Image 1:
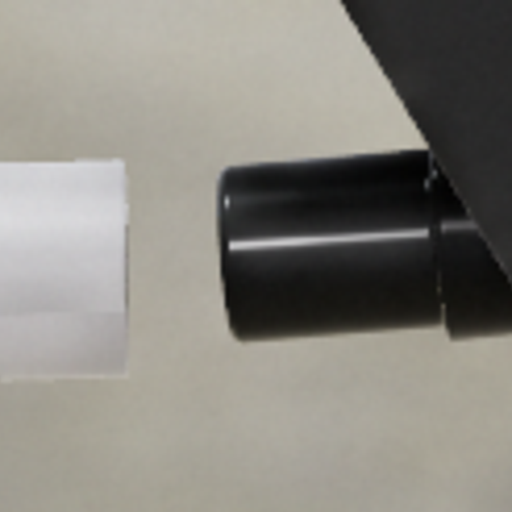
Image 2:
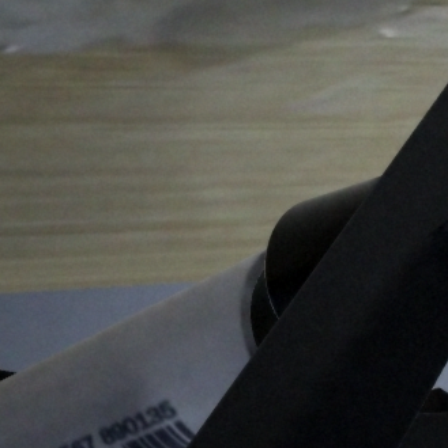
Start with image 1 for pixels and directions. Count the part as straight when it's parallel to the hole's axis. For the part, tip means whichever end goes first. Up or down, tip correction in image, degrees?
Up 4°
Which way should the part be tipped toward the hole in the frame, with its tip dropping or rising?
rising
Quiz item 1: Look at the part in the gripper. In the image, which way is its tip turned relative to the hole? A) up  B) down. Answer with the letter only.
B
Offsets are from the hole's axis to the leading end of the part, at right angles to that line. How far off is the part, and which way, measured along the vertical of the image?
0.7 mm toward the top
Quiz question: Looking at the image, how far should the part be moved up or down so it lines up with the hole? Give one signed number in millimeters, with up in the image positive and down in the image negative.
-0.7 mm
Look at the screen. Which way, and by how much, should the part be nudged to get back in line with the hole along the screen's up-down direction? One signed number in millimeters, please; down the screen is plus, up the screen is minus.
+0.7 mm
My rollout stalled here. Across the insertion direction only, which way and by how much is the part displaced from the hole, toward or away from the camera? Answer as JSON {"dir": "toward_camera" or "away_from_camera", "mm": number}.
{"dir": "away_from_camera", "mm": 4.4}
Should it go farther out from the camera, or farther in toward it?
Farther in toward the camera, 4.4 mm.
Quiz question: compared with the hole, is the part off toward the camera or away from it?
Away from it
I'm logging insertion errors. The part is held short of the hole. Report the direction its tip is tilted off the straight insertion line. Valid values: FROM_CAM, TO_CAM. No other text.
FROM_CAM
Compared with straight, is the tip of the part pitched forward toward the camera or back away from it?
The tip is pitched back away from the camera.
